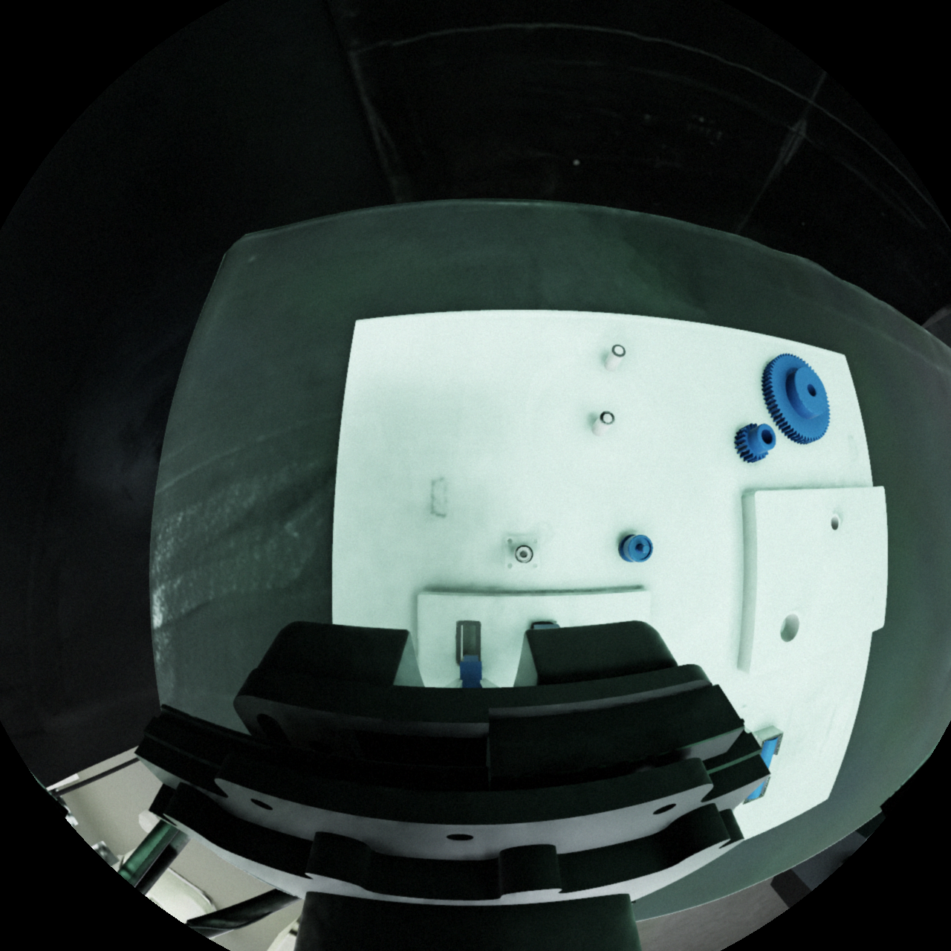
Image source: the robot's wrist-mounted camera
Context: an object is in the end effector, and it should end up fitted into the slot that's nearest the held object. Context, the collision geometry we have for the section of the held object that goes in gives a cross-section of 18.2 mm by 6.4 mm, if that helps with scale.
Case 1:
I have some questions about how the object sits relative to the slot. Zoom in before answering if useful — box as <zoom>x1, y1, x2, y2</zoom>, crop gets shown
<zoom>420, 590, 550, 720</zoom>
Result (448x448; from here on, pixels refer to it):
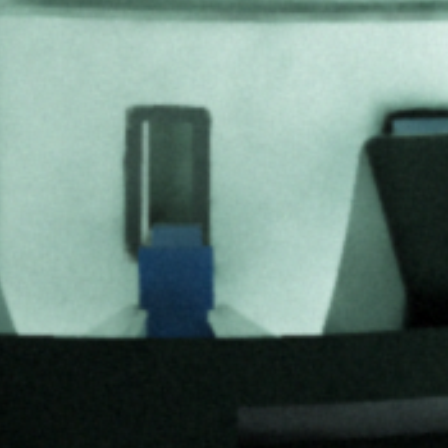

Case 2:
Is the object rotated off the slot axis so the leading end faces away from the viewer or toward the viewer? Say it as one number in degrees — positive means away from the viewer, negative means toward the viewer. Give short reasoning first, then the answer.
Leading end at x=177, y=280
10 mm back along its center line: x=177, y=315
If it were straight, that would be at x=170, y=306
The difference has a component of 7.6 px away from the viewer
At about 6.9 px/mm, that's 7.6 / 6.9 = 1.1 mm
Its tail end leans asin(1.1 / 10) = 6° that way, so its leading end points toward the viewer
Answer: -6

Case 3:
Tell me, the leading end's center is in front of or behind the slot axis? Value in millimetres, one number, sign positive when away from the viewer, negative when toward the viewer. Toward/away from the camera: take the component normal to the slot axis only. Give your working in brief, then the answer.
Leading end at x=177, y=280, slot at x=166, y=186
Gap along the axis ≈ 8.2 mm
Pushed straight in, it lands at x=182, y=261
Its miss has a component of 68.0 px away from the viewer
Scale that way ≈ 6.5 px/mm
Offset = 68.0 / 6.5 = 10.5 mm
Answer: 10.5

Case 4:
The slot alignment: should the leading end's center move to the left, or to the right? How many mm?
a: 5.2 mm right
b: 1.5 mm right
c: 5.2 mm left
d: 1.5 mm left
c

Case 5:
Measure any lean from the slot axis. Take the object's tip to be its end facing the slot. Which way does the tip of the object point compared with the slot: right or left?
Left

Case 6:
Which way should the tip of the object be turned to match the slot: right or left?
Right

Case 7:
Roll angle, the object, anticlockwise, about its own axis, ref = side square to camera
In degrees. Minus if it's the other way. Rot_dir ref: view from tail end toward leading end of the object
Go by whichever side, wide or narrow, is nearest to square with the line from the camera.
1
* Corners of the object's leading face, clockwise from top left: x=152, y=223, x=200, y=222, x=202, y=335, x=155, y=336
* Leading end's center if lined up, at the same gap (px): x=161, y=202
